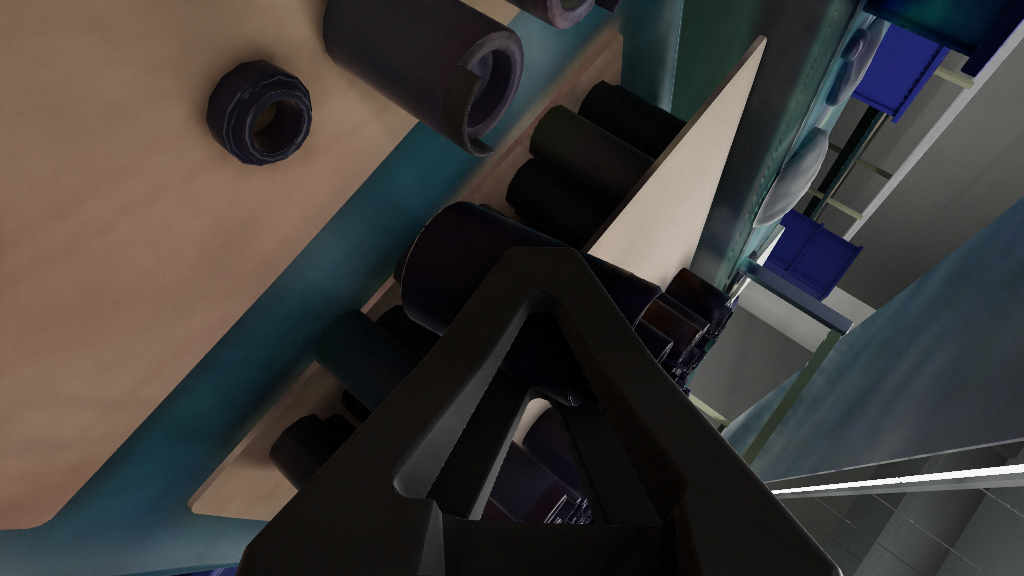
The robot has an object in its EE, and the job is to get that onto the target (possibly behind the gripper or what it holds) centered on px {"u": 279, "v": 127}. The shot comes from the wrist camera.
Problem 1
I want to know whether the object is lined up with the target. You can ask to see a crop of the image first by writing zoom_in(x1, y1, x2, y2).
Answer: zoom_in(100, 0, 530, 430)
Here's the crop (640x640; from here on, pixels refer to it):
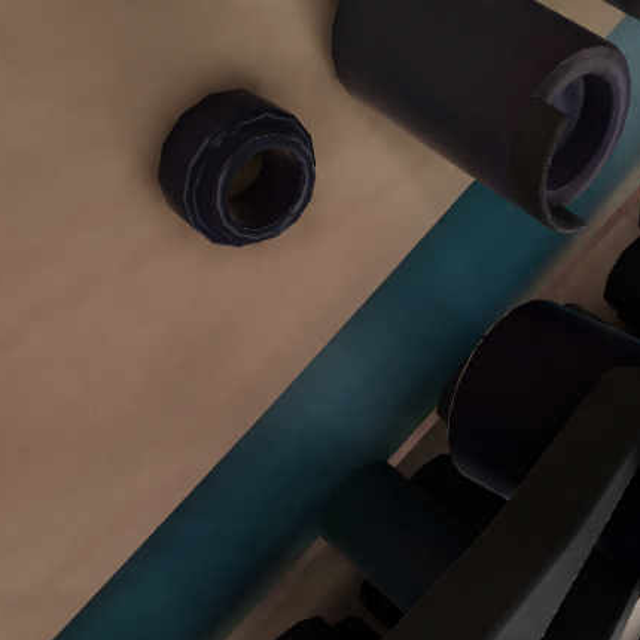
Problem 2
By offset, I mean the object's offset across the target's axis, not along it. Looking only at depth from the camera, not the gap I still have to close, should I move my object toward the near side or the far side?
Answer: Toward the near side.
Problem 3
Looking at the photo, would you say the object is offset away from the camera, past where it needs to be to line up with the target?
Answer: Yes
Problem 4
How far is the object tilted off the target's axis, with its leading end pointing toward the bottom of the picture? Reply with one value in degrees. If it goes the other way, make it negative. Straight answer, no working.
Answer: 9
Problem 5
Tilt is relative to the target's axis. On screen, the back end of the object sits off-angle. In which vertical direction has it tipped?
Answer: Up
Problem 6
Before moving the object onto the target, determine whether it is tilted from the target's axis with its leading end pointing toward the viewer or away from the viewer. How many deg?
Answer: 3 degrees away
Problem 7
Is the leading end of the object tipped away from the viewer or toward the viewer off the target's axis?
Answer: away
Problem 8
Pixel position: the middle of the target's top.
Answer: [267, 190]
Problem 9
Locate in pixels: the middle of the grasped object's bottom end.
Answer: [509, 389]
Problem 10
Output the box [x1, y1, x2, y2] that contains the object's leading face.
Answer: [445, 297, 565, 476]
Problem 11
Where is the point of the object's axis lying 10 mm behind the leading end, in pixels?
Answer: [561, 414]
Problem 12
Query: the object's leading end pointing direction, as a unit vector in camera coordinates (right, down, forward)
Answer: [-0.83, -0.41, 0.38]
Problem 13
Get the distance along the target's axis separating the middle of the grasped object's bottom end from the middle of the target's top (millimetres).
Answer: 51.5
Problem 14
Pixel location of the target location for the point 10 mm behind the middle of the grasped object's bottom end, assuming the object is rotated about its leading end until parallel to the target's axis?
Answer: [556, 424]
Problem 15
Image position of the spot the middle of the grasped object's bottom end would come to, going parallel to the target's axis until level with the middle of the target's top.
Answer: [297, 229]
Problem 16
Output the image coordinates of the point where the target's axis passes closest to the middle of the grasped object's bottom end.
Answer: [491, 357]
